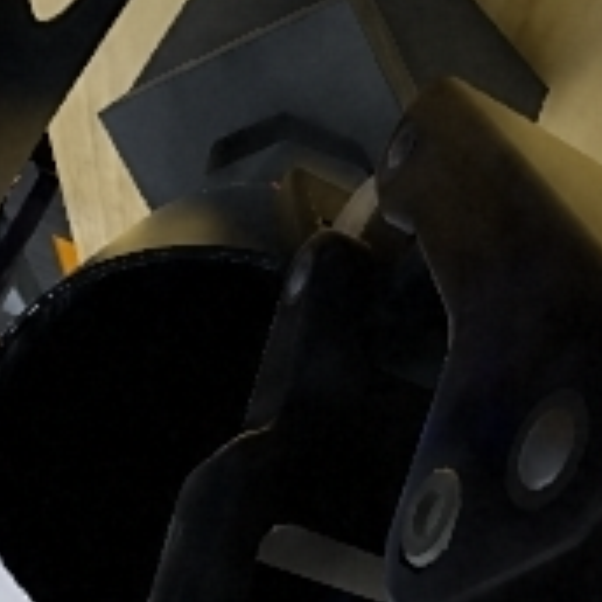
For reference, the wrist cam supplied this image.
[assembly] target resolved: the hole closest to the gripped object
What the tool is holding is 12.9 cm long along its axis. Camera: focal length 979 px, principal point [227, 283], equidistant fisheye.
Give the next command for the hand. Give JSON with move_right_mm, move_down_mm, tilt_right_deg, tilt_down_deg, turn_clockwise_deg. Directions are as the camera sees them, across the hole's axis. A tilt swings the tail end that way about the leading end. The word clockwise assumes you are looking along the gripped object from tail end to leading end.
{"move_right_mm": -4.5, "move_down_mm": -1.1, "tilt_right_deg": -10, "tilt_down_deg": 9, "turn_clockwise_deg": 0}

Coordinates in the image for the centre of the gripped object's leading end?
[291, 242]

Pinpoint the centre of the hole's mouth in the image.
[291, 213]

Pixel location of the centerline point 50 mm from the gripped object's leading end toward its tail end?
[271, 308]

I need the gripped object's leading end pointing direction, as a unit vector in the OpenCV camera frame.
[0.15, -0.33, 0.93]

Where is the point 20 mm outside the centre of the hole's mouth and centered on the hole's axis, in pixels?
[271, 242]

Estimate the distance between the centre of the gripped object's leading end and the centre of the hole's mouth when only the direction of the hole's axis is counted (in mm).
16 mm

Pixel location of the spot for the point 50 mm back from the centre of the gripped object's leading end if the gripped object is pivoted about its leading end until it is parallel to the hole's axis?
[232, 335]

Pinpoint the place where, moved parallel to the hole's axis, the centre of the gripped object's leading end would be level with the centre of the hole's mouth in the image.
[307, 218]
